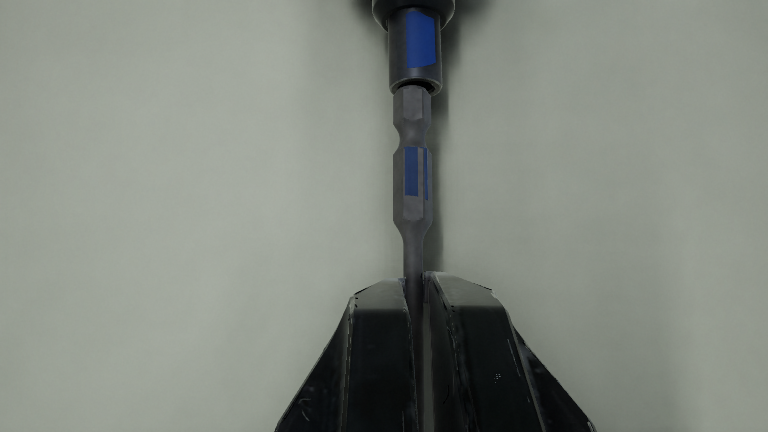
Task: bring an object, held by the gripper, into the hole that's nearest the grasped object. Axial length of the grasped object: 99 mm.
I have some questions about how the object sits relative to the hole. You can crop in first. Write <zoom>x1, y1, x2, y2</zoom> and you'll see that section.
<zoom>270, 30, 520, 280</zoom>
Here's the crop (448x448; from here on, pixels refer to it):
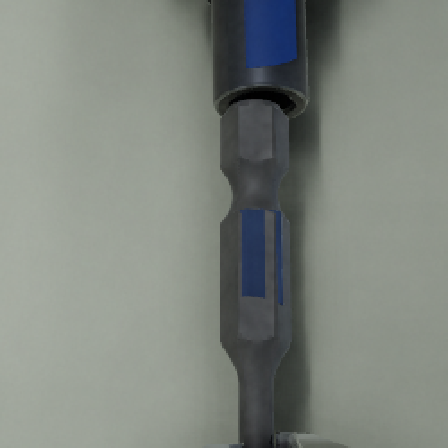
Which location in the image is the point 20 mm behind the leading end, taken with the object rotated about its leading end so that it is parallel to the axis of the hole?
[259, 293]
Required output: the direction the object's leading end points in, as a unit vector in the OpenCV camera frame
[0.00, -0.97, 0.25]
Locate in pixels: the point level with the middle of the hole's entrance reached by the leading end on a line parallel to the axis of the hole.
[254, 94]
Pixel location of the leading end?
[254, 109]
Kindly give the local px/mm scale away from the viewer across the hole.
3.9
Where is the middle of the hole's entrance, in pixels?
[261, 106]
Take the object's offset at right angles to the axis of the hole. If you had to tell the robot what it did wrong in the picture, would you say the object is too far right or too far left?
I'd say it's too far left.
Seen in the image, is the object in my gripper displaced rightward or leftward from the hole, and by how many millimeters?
Leftward, 0.8 mm
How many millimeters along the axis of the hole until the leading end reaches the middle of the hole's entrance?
1.7 mm
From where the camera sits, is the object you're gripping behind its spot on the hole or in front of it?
In front
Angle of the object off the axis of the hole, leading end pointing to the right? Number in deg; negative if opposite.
1
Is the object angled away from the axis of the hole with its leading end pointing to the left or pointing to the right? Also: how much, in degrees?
Right, 1°
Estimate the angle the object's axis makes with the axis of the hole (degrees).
2°
